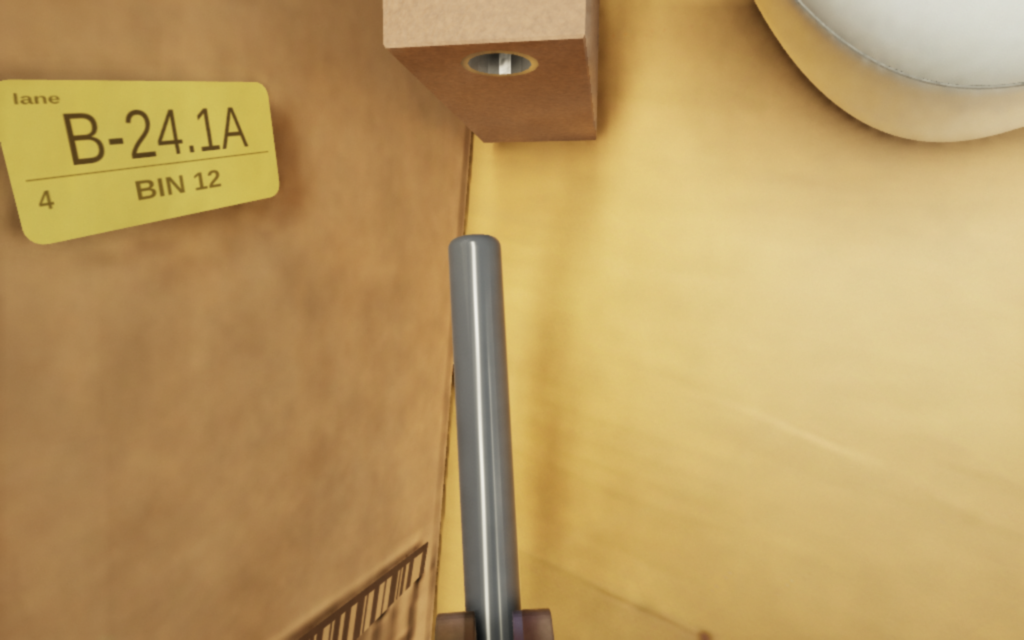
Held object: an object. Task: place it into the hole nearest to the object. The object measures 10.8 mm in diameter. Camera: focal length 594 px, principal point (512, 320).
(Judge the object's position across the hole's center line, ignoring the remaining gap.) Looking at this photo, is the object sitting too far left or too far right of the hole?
It's sitting too far left.
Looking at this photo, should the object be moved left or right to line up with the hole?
It should be moved right.
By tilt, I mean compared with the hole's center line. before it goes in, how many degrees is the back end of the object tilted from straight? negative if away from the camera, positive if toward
+11.3°
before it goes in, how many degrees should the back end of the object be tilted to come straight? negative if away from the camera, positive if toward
-11.3°
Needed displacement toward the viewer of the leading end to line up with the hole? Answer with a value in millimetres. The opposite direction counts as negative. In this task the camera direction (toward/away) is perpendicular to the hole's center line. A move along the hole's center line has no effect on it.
+7
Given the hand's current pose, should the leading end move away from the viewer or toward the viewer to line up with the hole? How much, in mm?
7 mm toward
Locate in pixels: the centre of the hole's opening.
(499, 64)
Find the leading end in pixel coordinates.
(474, 238)
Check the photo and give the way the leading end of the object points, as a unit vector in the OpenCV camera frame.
[-0.06, -0.99, 0.10]
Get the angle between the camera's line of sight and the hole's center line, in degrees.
72.2
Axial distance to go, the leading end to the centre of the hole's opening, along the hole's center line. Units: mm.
33 mm
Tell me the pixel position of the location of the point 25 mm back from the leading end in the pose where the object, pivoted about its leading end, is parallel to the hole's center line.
(473, 358)
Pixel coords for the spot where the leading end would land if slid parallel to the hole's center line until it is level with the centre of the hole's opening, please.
(474, 75)
